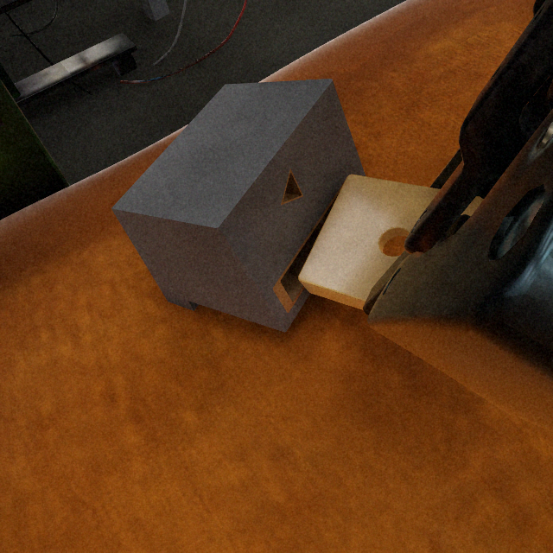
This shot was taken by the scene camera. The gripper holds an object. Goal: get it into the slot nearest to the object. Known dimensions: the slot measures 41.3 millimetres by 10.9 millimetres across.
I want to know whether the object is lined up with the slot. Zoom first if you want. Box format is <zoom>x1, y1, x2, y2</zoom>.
<zoom>210, 110, 430, 330</zoom>
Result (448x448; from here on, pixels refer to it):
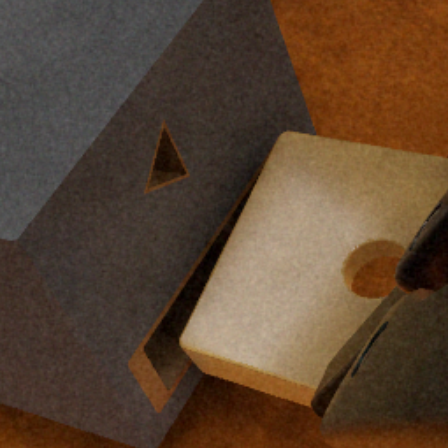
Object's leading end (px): (239, 248)
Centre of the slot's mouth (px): (219, 273)
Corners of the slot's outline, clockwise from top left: (268, 160), (286, 207), (168, 392), (142, 348)
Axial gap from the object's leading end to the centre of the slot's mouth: 0.0036 m
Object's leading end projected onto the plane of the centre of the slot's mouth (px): (220, 245)
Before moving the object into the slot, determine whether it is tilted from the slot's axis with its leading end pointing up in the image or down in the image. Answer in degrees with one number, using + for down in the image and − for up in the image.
-4
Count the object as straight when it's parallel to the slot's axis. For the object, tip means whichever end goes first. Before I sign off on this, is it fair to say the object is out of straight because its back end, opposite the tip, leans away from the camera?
Yes
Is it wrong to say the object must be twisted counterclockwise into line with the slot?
Yes
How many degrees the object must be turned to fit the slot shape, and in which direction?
12° clockwise
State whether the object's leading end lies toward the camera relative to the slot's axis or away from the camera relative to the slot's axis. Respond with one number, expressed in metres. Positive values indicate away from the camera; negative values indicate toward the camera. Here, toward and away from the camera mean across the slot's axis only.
-0.0011
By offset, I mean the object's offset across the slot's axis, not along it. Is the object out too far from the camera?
No
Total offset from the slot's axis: 0.0045 m
